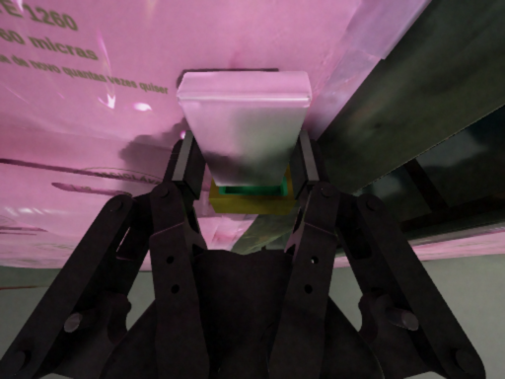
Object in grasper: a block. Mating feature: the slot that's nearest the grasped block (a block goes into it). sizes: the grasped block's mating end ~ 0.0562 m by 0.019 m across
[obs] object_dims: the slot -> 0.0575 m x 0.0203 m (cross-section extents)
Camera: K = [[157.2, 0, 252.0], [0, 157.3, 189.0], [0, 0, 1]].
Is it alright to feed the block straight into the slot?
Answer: Not yet. Swing the block's rear end 4° further from the camera, pivoting on its leading end. Shift the block 4.6 mm to the right and 0.6 mm further from the camera. Then guide it straight in.

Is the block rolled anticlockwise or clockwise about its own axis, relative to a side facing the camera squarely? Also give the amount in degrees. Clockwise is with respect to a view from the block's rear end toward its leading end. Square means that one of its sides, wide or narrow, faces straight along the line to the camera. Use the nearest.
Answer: 3° clockwise

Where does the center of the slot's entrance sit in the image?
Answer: (253, 184)

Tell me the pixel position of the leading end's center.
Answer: (248, 177)

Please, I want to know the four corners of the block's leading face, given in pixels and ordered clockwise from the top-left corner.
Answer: (218, 168), (278, 168), (280, 186), (216, 186)

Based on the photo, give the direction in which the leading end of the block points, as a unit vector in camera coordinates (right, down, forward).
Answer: [0.00, 0.43, 0.90]

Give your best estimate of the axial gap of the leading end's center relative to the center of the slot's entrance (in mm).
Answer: 12.9

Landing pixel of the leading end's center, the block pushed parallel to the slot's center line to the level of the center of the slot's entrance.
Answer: (248, 185)

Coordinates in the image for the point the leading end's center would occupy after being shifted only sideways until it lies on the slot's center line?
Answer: (253, 177)

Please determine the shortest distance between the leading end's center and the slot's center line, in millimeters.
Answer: 4.7
